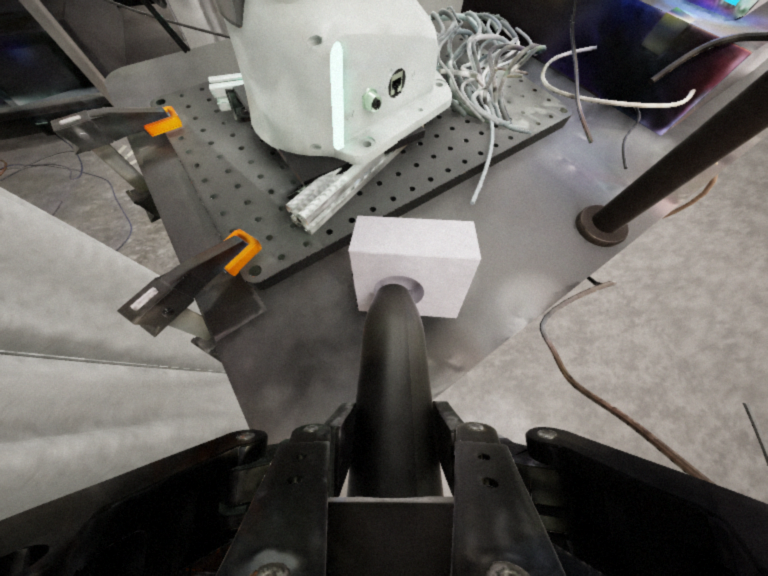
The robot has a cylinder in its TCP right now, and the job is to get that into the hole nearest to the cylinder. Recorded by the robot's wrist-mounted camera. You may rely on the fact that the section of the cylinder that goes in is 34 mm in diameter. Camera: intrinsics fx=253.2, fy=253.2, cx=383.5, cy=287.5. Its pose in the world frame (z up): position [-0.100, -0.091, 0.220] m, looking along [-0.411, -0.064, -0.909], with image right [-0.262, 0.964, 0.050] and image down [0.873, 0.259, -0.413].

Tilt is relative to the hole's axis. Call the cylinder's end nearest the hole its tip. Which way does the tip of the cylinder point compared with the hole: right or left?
Left
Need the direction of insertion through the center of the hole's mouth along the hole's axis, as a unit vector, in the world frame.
[-0.96, -0.15, -0.23]
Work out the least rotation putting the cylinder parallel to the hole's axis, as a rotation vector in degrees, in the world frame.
[0, 7, -4]
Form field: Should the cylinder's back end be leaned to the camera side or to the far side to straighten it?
The back end should be leaned 6.9° to the far side.
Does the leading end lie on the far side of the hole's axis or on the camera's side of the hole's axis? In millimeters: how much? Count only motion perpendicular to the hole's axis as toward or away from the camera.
0.4 mm to the far side
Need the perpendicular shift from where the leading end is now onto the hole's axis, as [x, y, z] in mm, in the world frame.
[-0.8, 3.9, 0.7]
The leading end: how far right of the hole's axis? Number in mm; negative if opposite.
-4.0
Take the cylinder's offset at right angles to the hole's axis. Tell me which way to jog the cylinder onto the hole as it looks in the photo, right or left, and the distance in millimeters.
Right, 4.0 millimeters
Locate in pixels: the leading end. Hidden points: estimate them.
(393, 295)
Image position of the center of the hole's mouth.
(398, 292)
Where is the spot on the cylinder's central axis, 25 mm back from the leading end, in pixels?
(393, 323)
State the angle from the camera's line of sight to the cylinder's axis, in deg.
46.8
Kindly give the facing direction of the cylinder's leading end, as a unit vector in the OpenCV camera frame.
[0.02, -0.71, 0.70]
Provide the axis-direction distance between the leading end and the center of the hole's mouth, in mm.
2.4
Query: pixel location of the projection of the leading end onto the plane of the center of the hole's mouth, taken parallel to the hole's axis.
(393, 292)
